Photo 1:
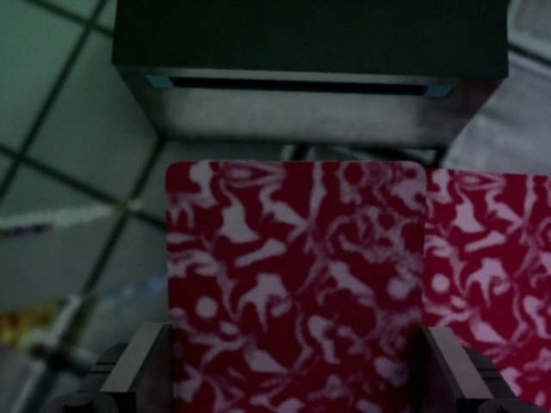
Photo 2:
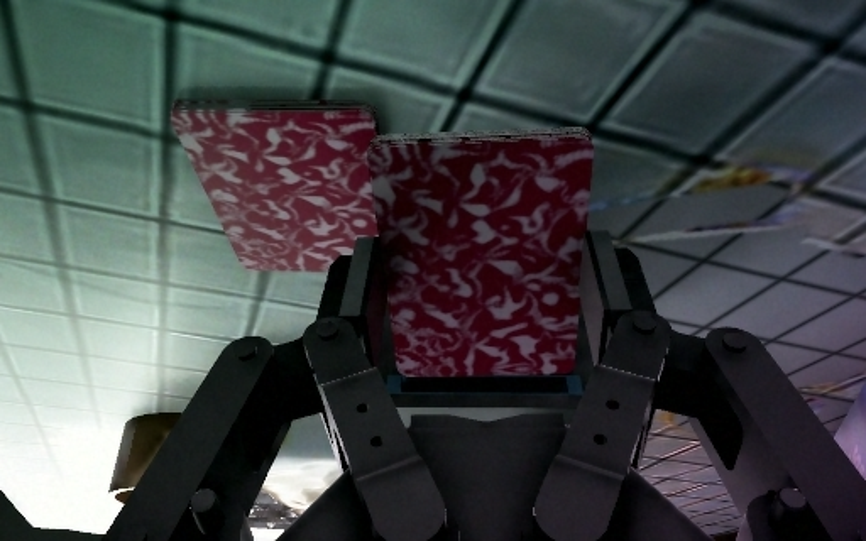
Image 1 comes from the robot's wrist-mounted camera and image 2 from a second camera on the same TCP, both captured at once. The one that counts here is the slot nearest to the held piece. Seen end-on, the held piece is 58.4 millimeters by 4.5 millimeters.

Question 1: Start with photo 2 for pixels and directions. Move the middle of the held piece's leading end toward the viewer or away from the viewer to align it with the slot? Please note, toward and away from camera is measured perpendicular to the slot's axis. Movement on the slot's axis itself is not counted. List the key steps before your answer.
Photo 2: leading end at (484, 370), slot at (483, 384)
Photo 1: leading end at (296, 159), slot at (297, 86)
Let g be the gap along the axis, d the offset away from photo 2's camera, and s the offset to the right in photo 2
s ≈ 0.0 mm
In photo 2 it looks 4.6 mm out along the axis: 0.36 g + 0.93 d = 4.6
In photo 1 it looks 16.3 mm out along the axis: 0.93 g + 0.38 d - 0.03 s = 16.3
Solving: g = 18.4 mm, d = -2.2 mm
=> Away
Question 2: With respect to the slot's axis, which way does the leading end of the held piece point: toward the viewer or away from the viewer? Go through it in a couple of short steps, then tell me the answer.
Leading end at (484, 370)
50 mm back along its center line: (481, 254)
If it were straight, that would be at (488, 301)
The difference has a component of 52.5 px away from the viewer
At about 3.09 px/mm, that's 52.5 / 3.09 = 17.0 mm
Its back end leans asin(17.0 / 50) = 20° that way, so its leading end points toward the viewer
=> Toward
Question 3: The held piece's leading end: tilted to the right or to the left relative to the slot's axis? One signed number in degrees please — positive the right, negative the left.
3
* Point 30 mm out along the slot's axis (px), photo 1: (293, 212)
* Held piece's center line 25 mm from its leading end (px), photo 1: (295, 268)
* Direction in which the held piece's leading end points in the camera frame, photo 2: [0.06, 0.77, 0.64]
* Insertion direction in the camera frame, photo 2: [0.04, 0.50, 0.86]
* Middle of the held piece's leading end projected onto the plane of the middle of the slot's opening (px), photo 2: (483, 390)
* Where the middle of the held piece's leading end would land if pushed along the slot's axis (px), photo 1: (298, 82)
